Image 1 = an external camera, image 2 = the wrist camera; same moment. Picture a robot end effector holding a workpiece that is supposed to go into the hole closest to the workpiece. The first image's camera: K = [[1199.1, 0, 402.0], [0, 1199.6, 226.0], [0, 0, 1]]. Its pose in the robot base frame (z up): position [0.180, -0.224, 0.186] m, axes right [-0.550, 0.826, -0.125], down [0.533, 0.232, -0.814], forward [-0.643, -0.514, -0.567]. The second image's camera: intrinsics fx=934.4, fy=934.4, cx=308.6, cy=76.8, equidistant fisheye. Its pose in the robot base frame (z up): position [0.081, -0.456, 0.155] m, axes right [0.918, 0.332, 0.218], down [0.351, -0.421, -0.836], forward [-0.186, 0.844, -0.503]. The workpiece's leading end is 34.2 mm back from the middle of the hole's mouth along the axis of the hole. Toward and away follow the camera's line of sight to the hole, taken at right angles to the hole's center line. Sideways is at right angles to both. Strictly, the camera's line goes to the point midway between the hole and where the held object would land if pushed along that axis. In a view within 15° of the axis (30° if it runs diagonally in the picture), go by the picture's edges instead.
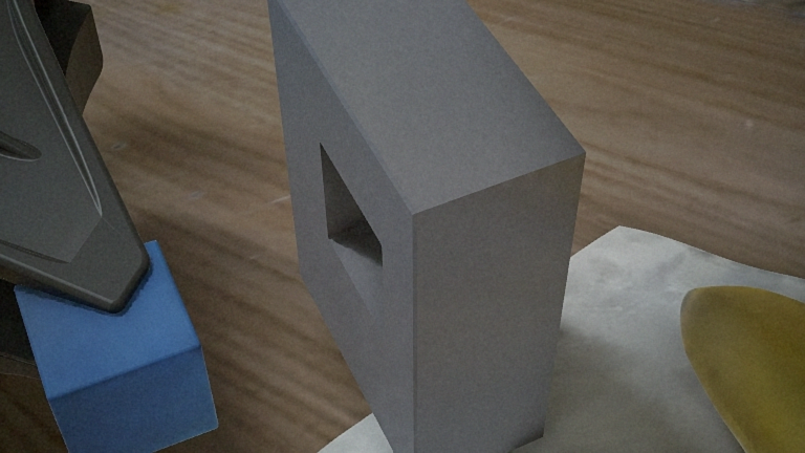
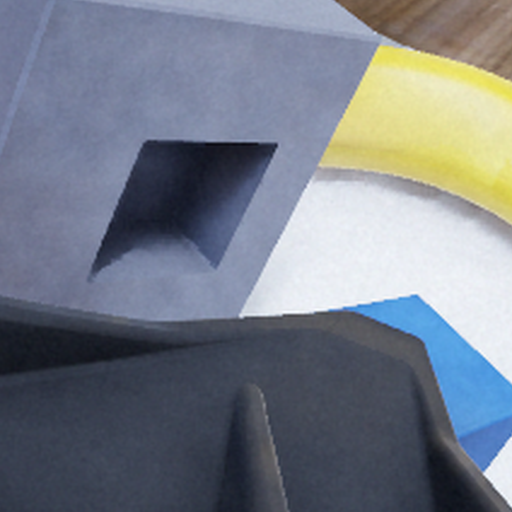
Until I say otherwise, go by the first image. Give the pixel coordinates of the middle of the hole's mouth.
(352, 241)
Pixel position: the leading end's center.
(188, 334)
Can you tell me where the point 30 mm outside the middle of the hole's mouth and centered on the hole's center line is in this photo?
(200, 296)
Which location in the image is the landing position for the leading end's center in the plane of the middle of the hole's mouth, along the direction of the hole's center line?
(363, 269)
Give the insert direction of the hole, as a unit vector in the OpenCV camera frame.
[0.91, -0.33, 0.27]
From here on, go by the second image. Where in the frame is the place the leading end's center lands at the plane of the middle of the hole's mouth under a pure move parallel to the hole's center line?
(200, 225)
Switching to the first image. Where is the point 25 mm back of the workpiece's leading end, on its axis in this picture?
(50, 382)
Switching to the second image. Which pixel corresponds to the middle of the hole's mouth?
(183, 212)
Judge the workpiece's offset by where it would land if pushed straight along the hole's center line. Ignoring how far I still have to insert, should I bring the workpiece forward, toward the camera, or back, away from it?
I should bring it forward.
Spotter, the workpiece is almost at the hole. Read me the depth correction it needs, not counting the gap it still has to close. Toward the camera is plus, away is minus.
+5.6 mm
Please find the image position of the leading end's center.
(325, 366)
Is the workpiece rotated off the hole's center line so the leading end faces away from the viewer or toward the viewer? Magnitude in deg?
Away, 1°
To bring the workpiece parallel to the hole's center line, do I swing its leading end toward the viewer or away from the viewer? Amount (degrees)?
Toward, 1°
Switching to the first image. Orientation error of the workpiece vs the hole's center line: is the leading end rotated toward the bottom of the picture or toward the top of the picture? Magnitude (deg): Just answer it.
Down, 1°
